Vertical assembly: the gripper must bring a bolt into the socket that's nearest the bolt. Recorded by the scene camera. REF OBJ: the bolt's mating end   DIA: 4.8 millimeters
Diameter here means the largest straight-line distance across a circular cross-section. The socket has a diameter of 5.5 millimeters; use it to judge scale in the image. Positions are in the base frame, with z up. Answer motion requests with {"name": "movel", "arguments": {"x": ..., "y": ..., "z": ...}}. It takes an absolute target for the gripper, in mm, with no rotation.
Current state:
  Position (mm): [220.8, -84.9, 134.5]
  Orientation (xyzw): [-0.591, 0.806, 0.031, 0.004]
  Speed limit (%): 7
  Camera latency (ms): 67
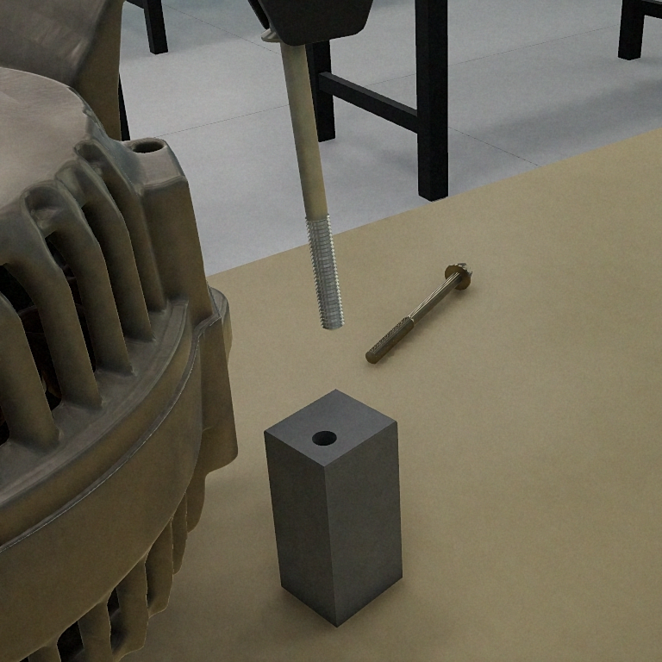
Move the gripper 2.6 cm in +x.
{"name": "movel", "arguments": {"x": 246.8, "y": -84.9, "z": 134.5}}
